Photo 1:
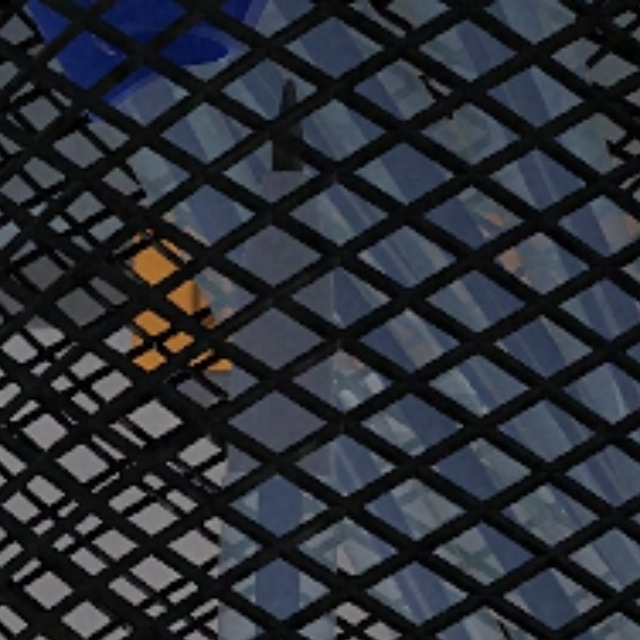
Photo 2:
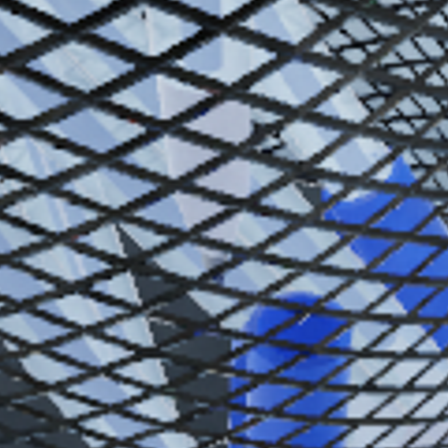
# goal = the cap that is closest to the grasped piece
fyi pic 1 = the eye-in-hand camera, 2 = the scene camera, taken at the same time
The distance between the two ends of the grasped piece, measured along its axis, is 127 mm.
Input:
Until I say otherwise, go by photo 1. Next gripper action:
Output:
Move the grasped piece 7.7 mm left and 1.7 mm closer to the camera. Then push it straight in.
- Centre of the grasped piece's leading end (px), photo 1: (289, 80)
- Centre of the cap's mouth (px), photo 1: (168, 47)
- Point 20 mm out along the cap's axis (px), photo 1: (157, 372)
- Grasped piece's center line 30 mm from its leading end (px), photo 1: (278, 557)
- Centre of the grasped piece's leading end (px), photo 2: (217, 291)
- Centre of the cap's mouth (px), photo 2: (300, 327)
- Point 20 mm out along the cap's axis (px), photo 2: (304, 155)
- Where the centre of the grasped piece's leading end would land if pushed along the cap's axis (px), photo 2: (217, 301)
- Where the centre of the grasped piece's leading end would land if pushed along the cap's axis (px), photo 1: (290, 60)
